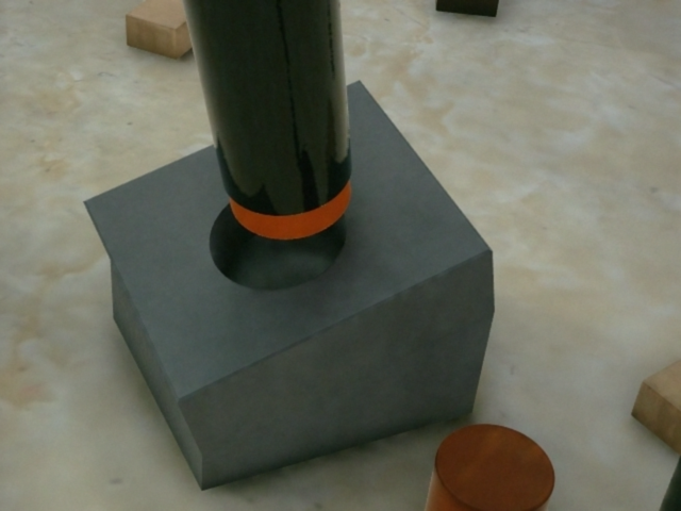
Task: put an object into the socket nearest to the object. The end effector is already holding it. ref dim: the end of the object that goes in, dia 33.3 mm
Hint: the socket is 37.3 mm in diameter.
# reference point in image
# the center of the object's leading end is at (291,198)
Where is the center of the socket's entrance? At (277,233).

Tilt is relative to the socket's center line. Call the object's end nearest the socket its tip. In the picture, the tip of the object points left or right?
left

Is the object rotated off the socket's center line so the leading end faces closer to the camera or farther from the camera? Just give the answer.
closer

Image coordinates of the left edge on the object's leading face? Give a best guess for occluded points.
(231,210)

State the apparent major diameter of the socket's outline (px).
140 px

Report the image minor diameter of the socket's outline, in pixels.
106 px

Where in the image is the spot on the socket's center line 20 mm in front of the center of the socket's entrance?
(264,184)

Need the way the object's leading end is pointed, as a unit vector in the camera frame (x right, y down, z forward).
[0.07, 0.68, 0.73]

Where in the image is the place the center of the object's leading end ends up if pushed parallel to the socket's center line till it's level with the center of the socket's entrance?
(298,227)
